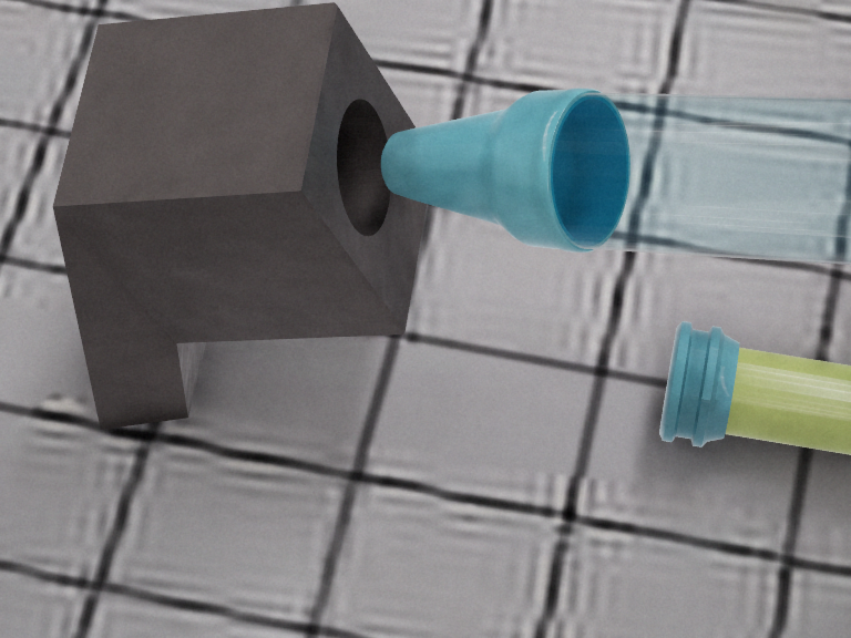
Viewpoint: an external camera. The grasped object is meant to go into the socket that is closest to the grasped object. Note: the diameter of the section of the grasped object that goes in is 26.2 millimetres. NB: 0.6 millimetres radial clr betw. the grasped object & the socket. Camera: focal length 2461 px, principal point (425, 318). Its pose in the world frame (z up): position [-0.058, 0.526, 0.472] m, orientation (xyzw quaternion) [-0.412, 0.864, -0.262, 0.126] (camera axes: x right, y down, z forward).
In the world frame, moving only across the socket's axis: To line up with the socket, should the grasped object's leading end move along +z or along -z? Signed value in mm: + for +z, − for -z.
4.5
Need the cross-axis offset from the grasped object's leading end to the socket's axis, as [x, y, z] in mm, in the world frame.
[-1.8, 4.6, 4.5]
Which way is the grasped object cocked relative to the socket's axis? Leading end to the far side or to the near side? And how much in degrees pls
13.2 deg to the far side
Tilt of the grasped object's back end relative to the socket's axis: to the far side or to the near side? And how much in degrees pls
13.2 deg to the near side
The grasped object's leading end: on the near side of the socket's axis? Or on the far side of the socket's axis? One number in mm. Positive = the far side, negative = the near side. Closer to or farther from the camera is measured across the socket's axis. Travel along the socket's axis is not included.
6.7
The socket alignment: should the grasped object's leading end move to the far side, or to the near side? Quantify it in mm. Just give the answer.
6.7 mm to the near side
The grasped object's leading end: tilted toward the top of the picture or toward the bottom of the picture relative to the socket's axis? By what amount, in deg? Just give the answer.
5.0 deg up
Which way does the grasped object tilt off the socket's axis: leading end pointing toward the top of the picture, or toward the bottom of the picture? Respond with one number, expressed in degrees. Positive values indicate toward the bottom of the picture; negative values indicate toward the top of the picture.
-5.0
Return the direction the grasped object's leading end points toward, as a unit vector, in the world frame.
[0.81, 0.41, -0.43]
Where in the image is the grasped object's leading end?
(395, 163)
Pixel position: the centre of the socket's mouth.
(364, 167)
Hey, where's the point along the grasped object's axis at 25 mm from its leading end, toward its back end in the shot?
(500, 167)
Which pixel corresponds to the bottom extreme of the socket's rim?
(369, 236)
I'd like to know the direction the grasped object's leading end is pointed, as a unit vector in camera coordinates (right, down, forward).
[-0.82, -0.07, 0.56]
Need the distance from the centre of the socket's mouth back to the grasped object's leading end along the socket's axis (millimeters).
4.0
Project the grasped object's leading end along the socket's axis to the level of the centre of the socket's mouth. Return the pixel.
(377, 164)
